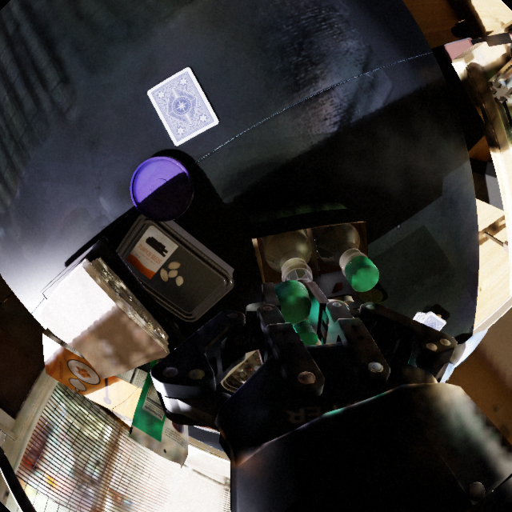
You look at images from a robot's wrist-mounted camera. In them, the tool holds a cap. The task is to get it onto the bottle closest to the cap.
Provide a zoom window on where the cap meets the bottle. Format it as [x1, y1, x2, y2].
[220, 250, 330, 360]
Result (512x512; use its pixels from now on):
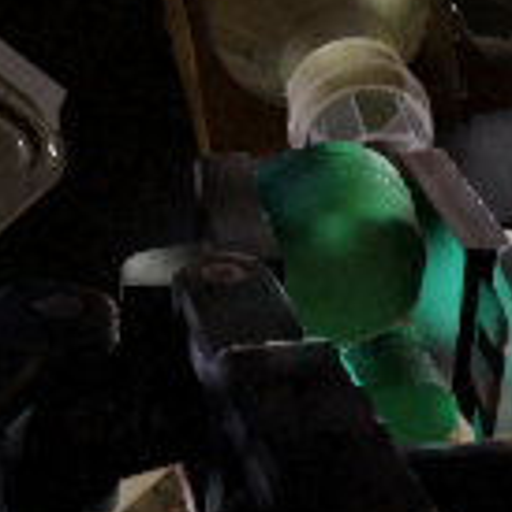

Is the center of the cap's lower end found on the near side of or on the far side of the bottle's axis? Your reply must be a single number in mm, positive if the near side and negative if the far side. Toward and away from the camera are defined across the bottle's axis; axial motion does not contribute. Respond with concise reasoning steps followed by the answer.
Leading end at (322, 209), bottle at (380, 183)
Gap along the axis ≈ 13.8 mm
Pushed straight on, it lands at (309, 159)
Its miss has a component of 42.9 px to the near side
Scale that way ≈ 5.0 px/mm
Offset = 42.9 / 5.0 = 8.6 mm
Final answer: 8.6
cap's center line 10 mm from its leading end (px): (334, 251)
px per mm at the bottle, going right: 6.1
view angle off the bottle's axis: 36°
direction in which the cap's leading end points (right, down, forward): [-0.06, -0.47, 0.88]
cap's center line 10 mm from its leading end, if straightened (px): (332, 249)
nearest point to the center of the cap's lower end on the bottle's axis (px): (397, 233)
